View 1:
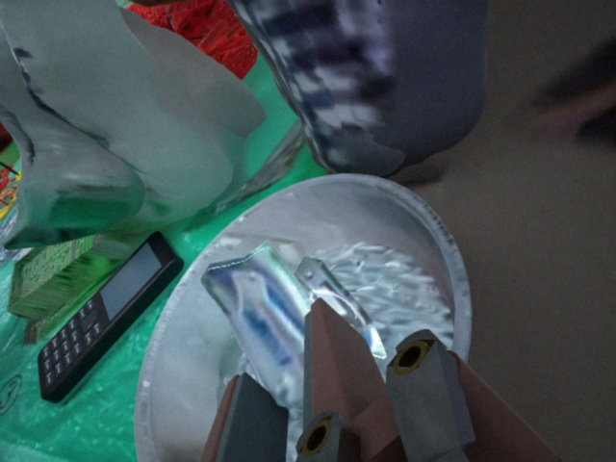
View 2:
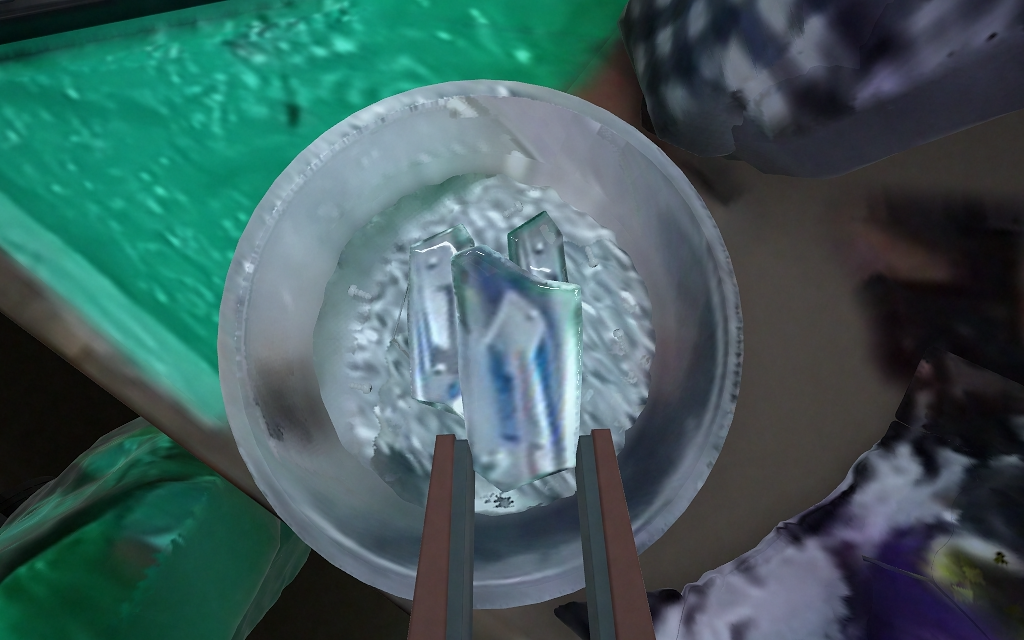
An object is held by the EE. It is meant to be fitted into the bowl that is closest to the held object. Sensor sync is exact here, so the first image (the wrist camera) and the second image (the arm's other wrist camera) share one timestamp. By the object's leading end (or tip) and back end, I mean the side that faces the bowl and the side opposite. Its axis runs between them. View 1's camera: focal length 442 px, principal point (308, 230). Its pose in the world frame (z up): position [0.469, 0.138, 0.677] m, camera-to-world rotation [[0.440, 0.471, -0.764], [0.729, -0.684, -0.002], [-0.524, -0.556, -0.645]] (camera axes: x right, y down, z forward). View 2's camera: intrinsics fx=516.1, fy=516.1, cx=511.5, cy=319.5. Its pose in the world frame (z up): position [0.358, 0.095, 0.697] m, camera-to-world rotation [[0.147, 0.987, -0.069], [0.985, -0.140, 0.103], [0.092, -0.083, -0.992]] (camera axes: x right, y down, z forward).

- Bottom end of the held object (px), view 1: (279, 329)
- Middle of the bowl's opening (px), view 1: (275, 323)
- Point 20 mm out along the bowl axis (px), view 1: (242, 299)
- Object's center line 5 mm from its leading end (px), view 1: (271, 327)
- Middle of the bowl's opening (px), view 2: (492, 332)
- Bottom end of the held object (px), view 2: (519, 390)
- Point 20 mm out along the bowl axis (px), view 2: (497, 328)
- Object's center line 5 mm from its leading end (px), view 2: (520, 397)
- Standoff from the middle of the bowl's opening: 13.1 mm
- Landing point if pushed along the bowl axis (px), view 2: (514, 388)
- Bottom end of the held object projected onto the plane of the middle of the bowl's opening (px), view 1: (300, 344)
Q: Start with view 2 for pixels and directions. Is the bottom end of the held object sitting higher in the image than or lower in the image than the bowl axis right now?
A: Lower
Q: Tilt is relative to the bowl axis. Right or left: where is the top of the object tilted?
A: left
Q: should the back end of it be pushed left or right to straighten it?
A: right
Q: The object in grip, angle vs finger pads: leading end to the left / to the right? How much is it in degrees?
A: Left, 1.5°
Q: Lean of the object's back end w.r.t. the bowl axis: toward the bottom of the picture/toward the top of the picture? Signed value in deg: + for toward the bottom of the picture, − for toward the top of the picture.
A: +16.1
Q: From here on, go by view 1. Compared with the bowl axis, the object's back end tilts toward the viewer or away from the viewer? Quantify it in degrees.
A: Toward, 13.0°
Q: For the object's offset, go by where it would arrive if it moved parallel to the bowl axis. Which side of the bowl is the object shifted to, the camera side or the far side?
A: The camera side, 16.3 mm.
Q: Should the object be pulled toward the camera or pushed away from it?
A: pushed
